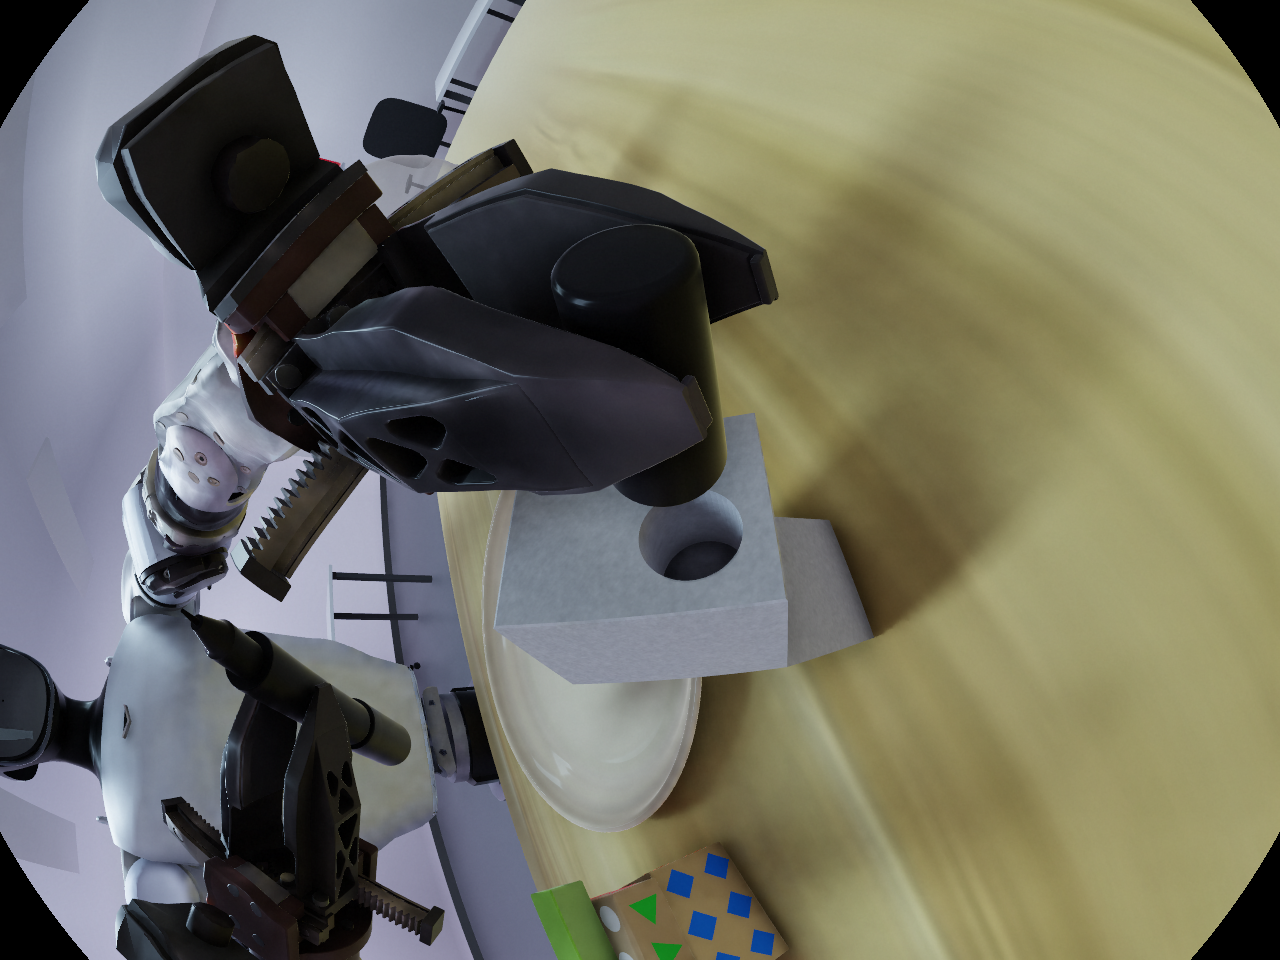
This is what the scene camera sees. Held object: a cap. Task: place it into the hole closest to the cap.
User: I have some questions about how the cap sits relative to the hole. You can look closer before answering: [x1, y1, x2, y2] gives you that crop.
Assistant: [370, 160, 850, 640]
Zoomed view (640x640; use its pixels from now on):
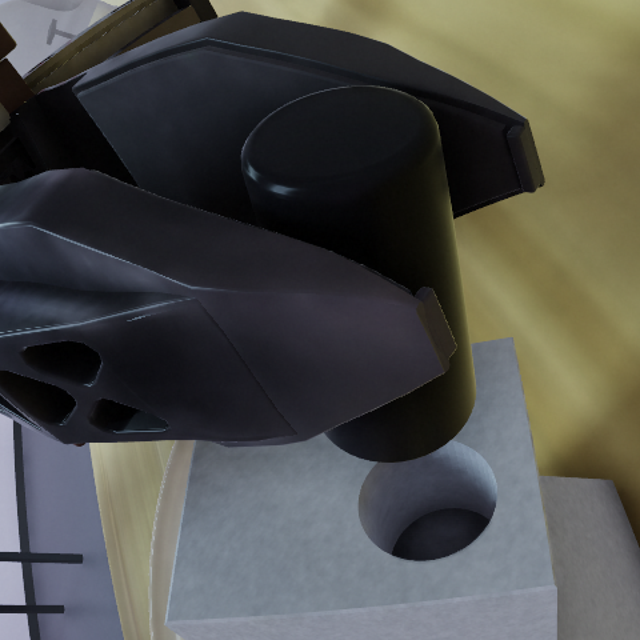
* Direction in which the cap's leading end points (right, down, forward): [0.17, 0.55, 0.82]
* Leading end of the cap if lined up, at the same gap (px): (391, 395)
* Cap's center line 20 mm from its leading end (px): (361, 242)
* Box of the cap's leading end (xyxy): [315, 332, 476, 464]
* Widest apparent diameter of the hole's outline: 141 px
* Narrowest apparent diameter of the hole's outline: 119 px
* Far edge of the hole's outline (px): (408, 443)
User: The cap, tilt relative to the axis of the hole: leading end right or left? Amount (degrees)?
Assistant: 4° left
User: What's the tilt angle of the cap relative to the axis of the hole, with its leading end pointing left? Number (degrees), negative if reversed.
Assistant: 4
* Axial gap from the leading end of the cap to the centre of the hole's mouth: 20 mm
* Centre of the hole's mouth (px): (426, 496)
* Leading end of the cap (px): (394, 393)
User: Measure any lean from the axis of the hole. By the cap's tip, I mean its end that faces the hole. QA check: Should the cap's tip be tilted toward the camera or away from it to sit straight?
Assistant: The tip should be tilted 5° toward the camera.
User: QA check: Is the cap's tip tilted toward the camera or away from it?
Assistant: The tip is tilted 5° away from the camera.
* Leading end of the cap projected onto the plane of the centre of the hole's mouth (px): (429, 494)
